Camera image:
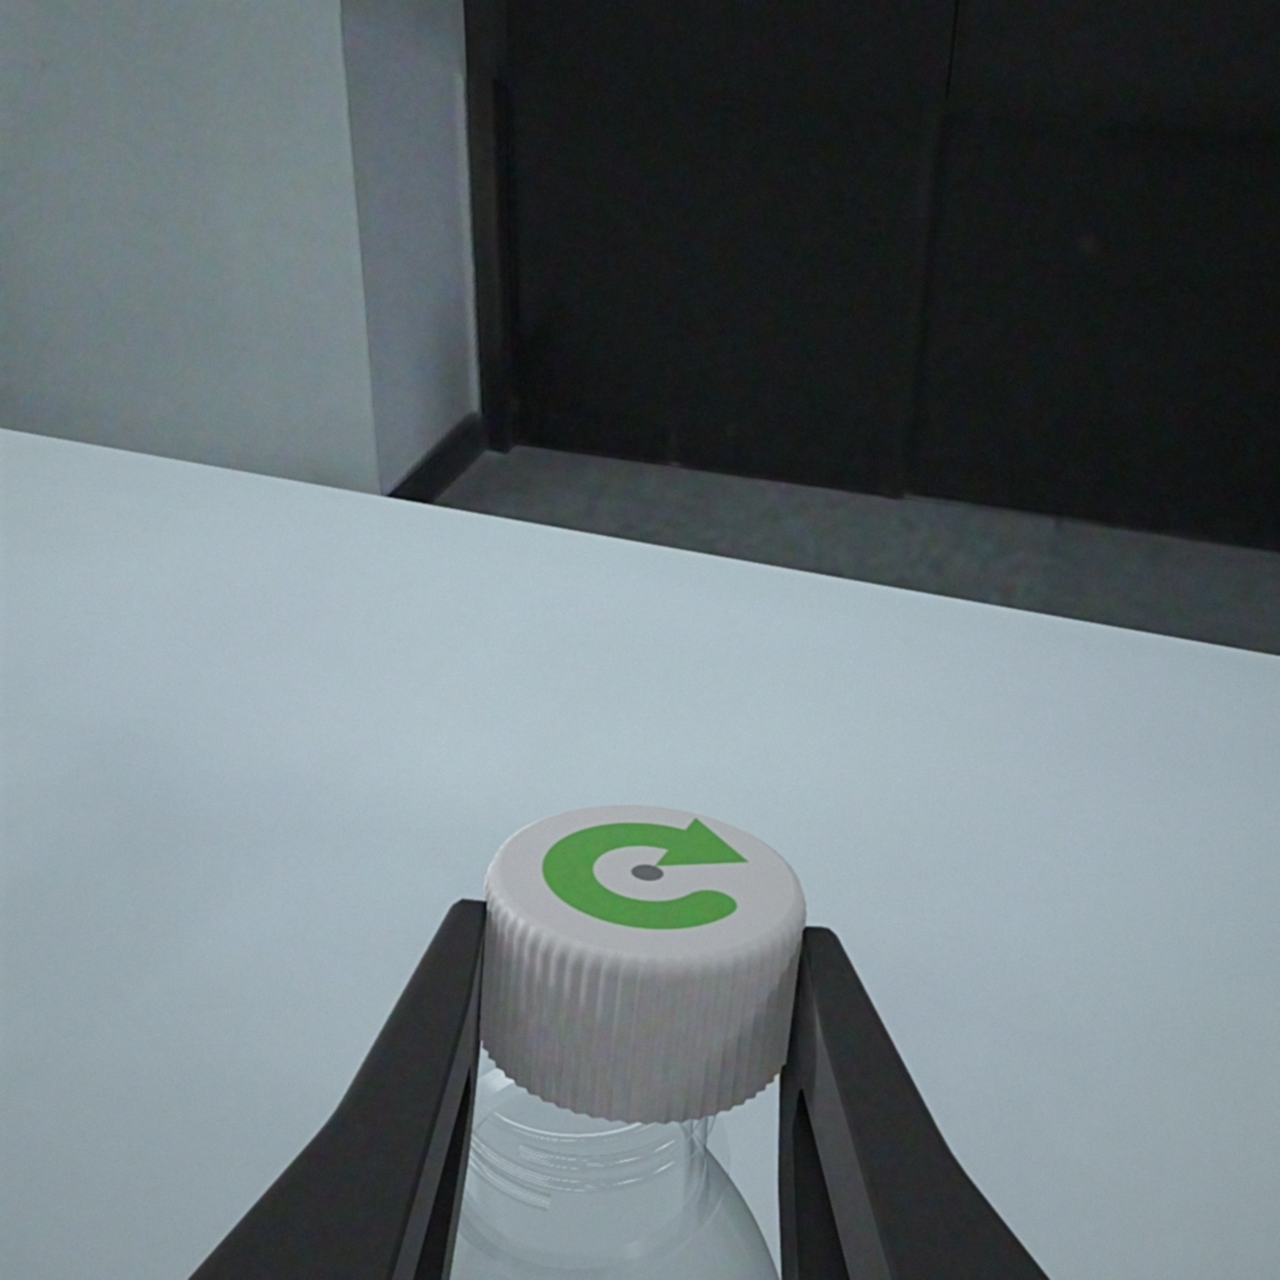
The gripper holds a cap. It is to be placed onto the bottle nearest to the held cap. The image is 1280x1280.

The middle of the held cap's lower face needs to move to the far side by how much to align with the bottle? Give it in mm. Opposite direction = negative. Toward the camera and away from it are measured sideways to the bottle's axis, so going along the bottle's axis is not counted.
2

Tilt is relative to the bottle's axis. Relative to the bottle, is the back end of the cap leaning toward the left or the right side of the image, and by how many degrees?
Toward the right side, 4 degrees

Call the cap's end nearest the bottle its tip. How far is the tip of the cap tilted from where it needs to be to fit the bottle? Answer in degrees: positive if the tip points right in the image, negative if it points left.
-4°

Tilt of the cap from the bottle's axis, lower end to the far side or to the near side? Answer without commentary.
Near side

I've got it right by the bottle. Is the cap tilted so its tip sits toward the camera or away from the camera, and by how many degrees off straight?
Tip toward the camera, 9°

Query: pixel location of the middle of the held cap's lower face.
x=633, y=1021

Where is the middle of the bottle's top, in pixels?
x=578, y=1039

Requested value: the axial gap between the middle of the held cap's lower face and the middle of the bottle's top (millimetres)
5 mm

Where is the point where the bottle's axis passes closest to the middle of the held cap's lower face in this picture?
x=578, y=1003

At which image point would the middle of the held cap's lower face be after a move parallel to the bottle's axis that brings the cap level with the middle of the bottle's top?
x=632, y=1057
